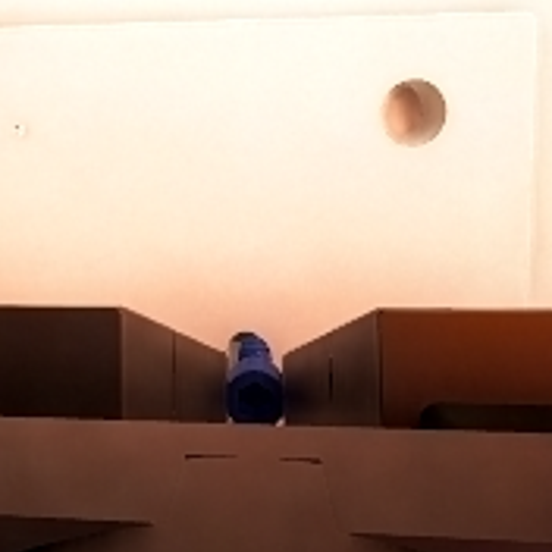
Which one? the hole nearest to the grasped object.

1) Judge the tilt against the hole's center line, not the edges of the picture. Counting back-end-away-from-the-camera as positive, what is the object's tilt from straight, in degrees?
-9.0 degrees

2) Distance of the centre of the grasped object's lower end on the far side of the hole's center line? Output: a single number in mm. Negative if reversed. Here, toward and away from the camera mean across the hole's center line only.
0.7

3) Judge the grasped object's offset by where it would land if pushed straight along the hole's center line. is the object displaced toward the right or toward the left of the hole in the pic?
toward the right

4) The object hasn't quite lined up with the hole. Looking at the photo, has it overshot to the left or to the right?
It has overshot to the right.
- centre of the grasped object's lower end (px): [254, 352]
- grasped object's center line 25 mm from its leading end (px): [255, 393]
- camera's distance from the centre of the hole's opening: 15.2 cm
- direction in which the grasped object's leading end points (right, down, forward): [0.10, 0.00, 1.00]
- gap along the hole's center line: 2.1 mm
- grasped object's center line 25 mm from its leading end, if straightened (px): [273, 407]
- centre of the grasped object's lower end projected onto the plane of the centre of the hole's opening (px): [253, 348]
